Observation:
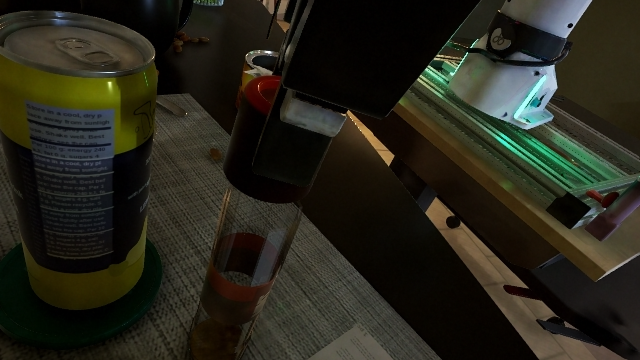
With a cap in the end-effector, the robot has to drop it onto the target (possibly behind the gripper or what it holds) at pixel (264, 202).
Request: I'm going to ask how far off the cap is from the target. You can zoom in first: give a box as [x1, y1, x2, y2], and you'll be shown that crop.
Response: [190, 120, 350, 280]
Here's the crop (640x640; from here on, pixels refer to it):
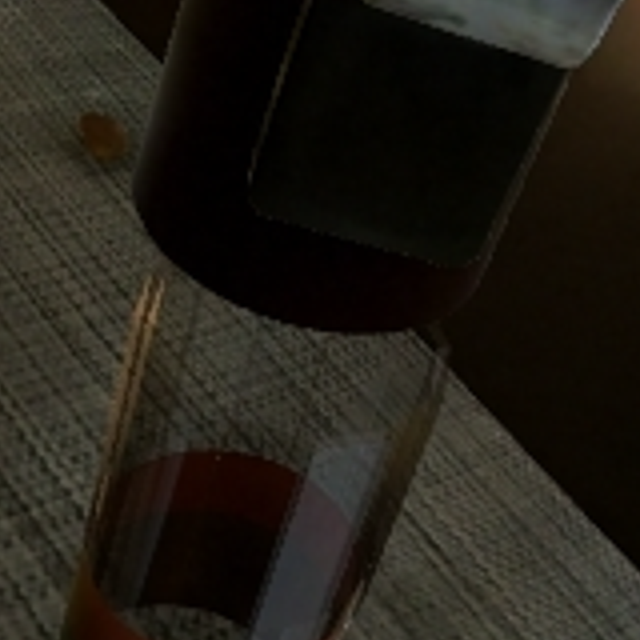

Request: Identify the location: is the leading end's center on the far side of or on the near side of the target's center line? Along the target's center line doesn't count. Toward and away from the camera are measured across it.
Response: far side

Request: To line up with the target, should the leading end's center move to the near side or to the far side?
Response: near side
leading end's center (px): (313, 215)
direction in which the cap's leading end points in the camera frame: [-0.33, 0.76, 0.56]
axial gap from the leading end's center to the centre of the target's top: 5.2 mm
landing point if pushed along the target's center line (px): (302, 252)
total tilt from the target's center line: 1°
